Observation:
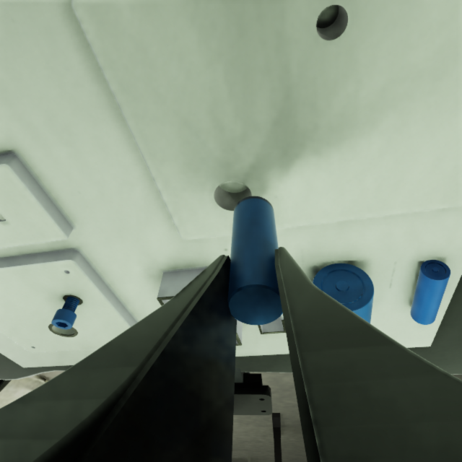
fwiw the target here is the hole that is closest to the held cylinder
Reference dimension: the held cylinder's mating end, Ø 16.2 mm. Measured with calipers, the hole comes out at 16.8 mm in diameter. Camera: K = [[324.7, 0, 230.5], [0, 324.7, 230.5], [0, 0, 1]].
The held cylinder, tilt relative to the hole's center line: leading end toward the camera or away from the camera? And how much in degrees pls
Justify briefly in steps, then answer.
If it were straight, the held cylinder would be seen about 42° from end-on
It's seen about 31° from end-on
Its tail end leans 42 - 31 = 11° toward the camera, so its leading end points away from the camera
So: away, 11 deg
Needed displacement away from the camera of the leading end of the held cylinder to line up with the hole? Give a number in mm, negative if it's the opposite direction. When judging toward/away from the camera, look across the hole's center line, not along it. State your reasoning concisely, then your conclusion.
Leading end at x=253, y=213, hole at x=232, y=196
Gap along the axis ≈ 16.0 mm
Pushed straight in, it lands at x=253, y=188
Its miss has a component of 8.6 px toward the camera
Scale that way ≈ 1.8 px/mm
Offset = 8.6 / 1.8 = 4.8 mm
So: 4.8
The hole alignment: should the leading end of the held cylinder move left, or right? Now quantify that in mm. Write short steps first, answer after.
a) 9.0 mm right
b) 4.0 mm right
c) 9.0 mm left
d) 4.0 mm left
Leading end at x=253, y=213, hole at x=232, y=196
Gap along the axis ≈ 16.0 mm
Pushed straight in, it lands at x=253, y=188
Its miss has a component of 20.5 px right
Scale that way ≈ 2.27 px/mm
Offset = 20.5 / 2.27 = 9.0 mm
So: c
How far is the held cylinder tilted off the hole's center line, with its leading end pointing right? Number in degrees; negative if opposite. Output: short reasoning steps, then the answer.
Leading end at x=253, y=213
30 mm back along its center line: x=254, y=261
If it were straight, that would be at x=253, y=272
The difference has a component of 0.4 px left
At about 3.03 px/mm, that's 0.4 / 3.03 = 0.1 mm
Its tail end leans asin(0.1 / 30) = 0° that way
So: 0
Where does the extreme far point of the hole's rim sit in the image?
x=232, y=211
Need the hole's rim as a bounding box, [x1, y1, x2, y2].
[214, 181, 251, 210]
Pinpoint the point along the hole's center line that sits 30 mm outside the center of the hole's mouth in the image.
x=229, y=246
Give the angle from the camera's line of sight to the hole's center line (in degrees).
39 deg
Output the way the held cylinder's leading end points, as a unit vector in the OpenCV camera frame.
[0.05, -0.56, 0.82]
